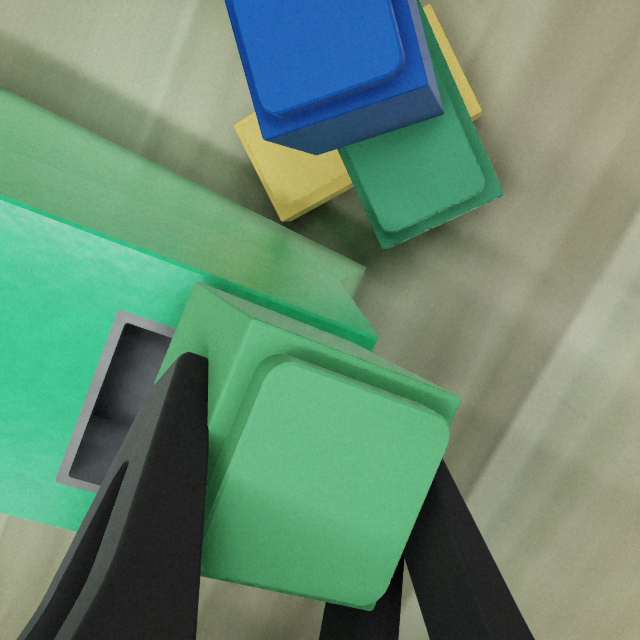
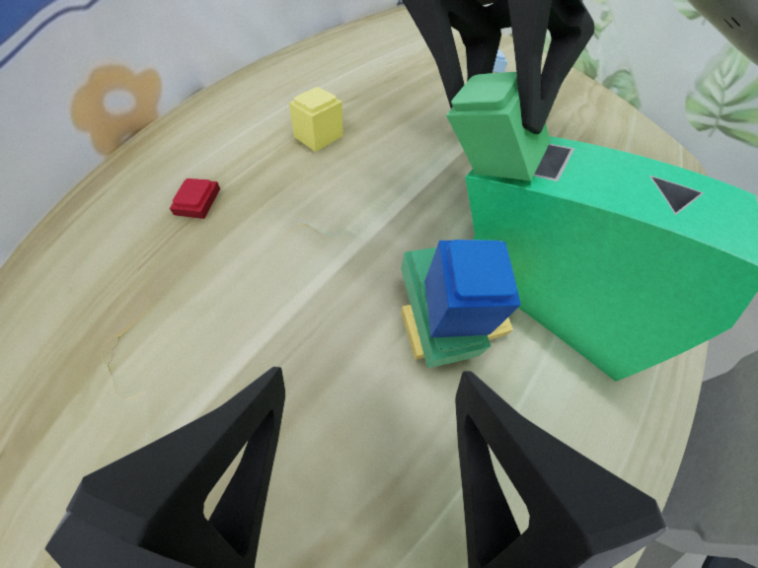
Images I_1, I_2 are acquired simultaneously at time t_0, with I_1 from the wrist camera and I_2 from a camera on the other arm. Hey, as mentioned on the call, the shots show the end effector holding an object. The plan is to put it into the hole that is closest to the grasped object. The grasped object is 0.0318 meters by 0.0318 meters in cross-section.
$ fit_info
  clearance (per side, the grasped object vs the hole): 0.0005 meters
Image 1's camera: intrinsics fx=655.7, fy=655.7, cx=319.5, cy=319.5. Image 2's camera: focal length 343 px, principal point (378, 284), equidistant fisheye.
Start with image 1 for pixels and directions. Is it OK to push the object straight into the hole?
Not yet. Tilt the object's rear end 11° left and 9° to the far side, pivoting on its leading end. Twist it 2° counterclockwise, as seen from its rear end. Shift the object 11 mm left and 9 mm to the far side. Then slide it straight in.
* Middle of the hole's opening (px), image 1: (181, 428)
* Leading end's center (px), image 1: (243, 393)
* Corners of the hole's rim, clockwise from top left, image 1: (125, 322), (295, 380), (231, 521), (67, 476)
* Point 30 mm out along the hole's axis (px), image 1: (173, 525)
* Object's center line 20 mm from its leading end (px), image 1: (275, 429)
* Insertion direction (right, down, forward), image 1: [-0.16, -0.32, 0.94]
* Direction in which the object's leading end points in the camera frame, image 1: [-0.35, -0.17, 0.92]
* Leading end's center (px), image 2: (513, 157)
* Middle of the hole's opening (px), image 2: (534, 157)
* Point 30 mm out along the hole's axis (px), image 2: (531, 105)
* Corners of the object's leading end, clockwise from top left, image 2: (498, 137), (551, 141), (531, 182), (475, 175)
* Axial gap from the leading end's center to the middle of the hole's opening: 5 mm
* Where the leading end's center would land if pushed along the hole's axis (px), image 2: (514, 166)
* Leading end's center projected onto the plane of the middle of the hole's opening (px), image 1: (242, 382)

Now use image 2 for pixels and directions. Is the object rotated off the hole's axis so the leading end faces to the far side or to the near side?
Far side

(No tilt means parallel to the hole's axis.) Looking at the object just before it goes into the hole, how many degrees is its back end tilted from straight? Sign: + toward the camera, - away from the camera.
+8°
